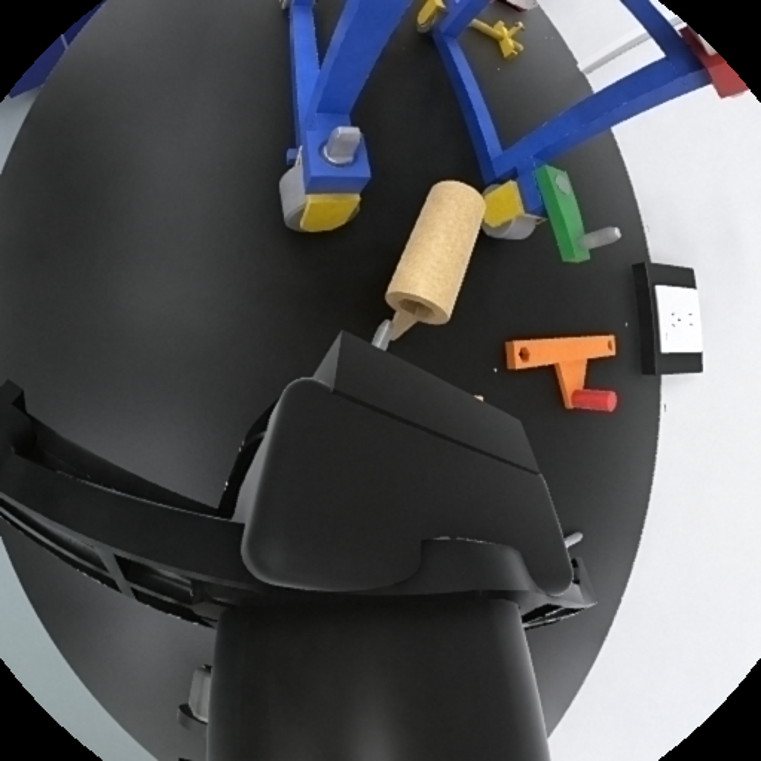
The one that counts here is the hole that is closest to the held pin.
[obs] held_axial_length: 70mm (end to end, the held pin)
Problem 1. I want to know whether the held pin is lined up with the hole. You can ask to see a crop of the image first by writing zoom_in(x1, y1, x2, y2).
zoom_in(320, 250, 470, 400)
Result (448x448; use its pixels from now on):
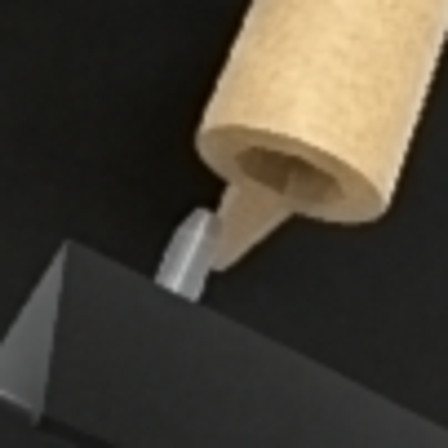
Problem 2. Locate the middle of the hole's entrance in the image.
(289, 176)
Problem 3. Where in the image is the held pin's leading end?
(210, 213)
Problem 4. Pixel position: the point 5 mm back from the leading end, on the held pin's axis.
(194, 247)
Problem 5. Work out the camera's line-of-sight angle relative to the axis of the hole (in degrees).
69
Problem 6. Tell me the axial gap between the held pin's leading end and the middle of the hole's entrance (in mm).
9.0
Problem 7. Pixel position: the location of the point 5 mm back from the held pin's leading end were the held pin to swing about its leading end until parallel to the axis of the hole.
(196, 247)
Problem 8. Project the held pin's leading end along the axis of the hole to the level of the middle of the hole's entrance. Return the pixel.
(233, 154)
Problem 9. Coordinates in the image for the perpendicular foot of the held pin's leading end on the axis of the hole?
(266, 235)
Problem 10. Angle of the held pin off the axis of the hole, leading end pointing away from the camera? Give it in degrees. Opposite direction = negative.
-4
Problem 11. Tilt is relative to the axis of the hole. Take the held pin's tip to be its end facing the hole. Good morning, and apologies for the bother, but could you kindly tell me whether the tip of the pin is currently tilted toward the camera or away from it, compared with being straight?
Toward
